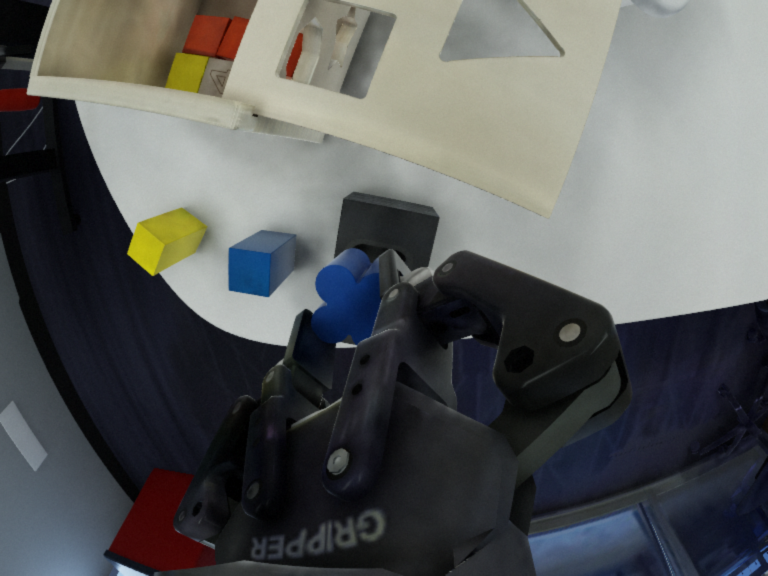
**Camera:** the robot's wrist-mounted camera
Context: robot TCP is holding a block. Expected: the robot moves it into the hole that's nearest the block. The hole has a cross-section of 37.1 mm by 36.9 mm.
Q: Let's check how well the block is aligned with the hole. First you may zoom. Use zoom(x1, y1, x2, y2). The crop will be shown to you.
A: zoom(280, 190, 460, 370)
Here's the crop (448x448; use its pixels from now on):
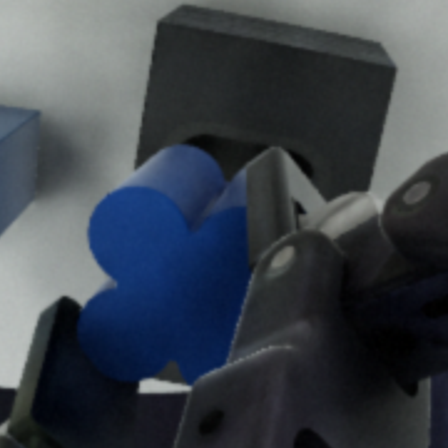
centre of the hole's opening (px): [236, 212]
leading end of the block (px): [218, 235]
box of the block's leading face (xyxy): [126, 137, 318, 330]
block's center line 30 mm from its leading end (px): [193, 282]
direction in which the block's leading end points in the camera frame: [0.11, -0.28, 0.95]
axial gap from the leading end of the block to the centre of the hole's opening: 36.7 mm
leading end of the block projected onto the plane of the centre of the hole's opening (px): [231, 185]

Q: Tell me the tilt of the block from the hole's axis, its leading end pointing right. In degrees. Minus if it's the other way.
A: 5

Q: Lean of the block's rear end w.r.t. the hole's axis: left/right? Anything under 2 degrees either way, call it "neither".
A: left

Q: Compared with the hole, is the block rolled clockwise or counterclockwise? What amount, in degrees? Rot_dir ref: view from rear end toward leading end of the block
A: counterclockwise, 1 degree

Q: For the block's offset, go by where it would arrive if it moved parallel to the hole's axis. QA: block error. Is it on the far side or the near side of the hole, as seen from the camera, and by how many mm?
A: Near side, 6.7 mm

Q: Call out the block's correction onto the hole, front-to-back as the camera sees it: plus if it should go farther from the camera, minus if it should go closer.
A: +6.7 mm
